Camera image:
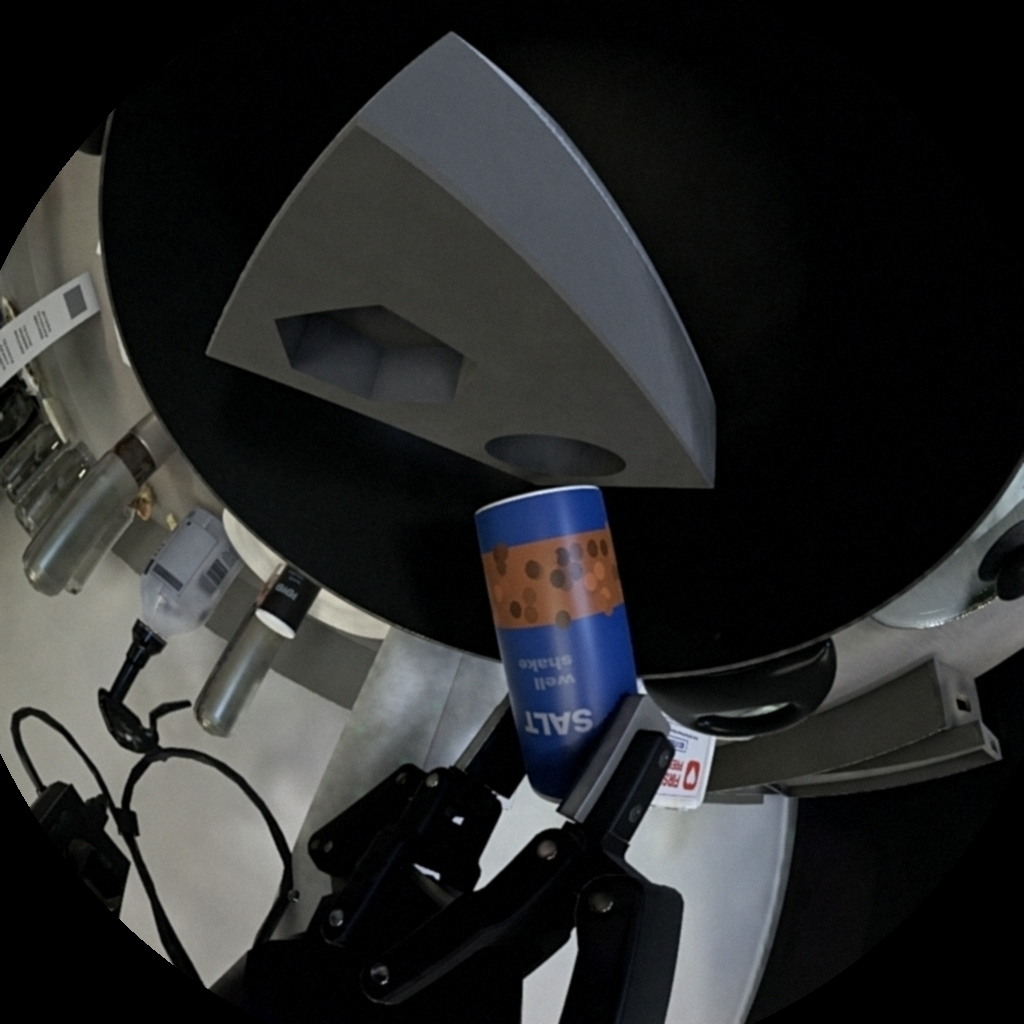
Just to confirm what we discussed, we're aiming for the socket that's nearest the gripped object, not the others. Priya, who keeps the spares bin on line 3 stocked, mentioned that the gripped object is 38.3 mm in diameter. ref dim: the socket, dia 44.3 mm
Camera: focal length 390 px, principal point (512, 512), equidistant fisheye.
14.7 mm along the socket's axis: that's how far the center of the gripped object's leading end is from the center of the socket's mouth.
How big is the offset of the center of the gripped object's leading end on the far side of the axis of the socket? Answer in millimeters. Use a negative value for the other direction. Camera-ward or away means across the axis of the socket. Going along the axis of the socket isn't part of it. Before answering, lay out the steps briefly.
Leading end at (537, 501), socket at (554, 458)
Gap along the axis ≈ 14.7 mm
Pushed straight in, it lands at (544, 454)
Its miss has a component of 2.3 px toward the camera
Scale that way ≈ 0.86 px/mm
Offset = 2.3 / 0.86 = 2.7 mm
Answer: -2.7

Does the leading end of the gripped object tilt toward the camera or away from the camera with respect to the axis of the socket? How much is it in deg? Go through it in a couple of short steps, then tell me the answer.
If it were straight, the gripped object would be seen about 81° from end-on
It's seen about 81° from end-on
Its tail end leans 81 - 81 = 0°
Answer: 0°

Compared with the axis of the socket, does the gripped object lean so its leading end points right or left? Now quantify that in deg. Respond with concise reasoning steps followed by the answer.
Leading end at (537, 501)
50 mm back along its center line: (569, 665)
If it were straight, that would be at (511, 666)
The difference has a component of 56.4 px right
At about 3.35 px/mm, that's 56.4 / 3.35 = 16.8 mm
Its tail end leans asin(16.8 / 50) = 20° that way, so its leading end points left
Answer: Left, 20°

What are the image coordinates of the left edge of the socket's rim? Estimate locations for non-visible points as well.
(484, 449)

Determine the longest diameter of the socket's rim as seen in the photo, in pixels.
143 px

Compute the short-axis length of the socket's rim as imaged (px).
39 px

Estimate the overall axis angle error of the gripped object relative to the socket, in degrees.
20°
